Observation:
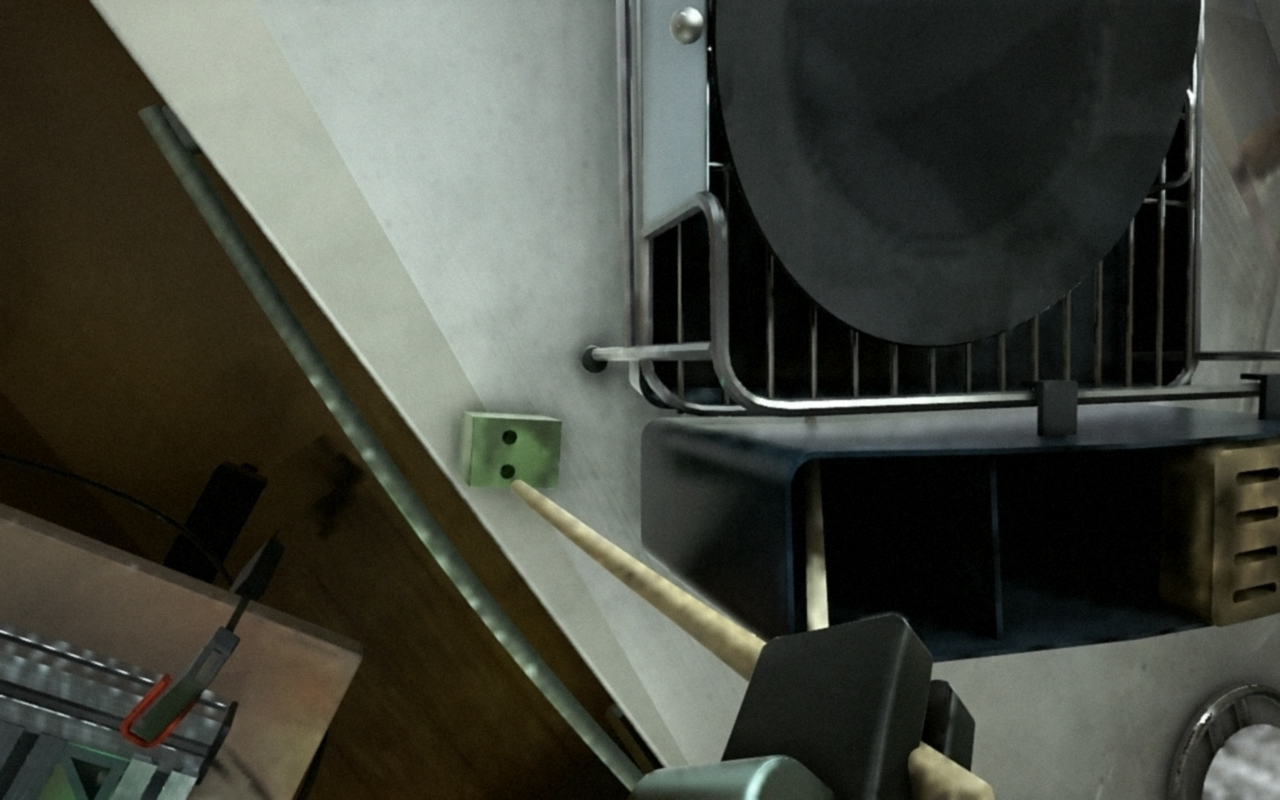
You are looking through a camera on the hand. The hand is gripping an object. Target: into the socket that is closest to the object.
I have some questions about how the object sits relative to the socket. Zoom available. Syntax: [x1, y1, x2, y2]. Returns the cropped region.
[460, 440, 560, 540]
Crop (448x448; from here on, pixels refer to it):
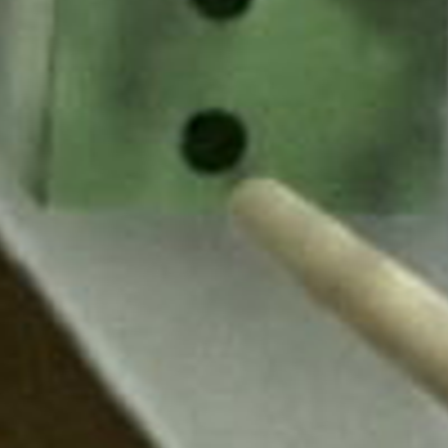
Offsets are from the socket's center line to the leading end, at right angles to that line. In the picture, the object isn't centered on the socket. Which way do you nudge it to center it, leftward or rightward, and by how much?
Rightward, 3.9 mm
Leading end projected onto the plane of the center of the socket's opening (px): [173, 143]
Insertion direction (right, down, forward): [-0.33, -0.04, 0.94]
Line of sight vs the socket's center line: 12°
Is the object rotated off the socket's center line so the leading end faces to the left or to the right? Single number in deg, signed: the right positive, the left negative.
-1
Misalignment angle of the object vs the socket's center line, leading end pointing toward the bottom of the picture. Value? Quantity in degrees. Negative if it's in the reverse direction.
0
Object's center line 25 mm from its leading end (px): [316, 252]
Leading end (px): [256, 209]
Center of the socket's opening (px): [213, 141]
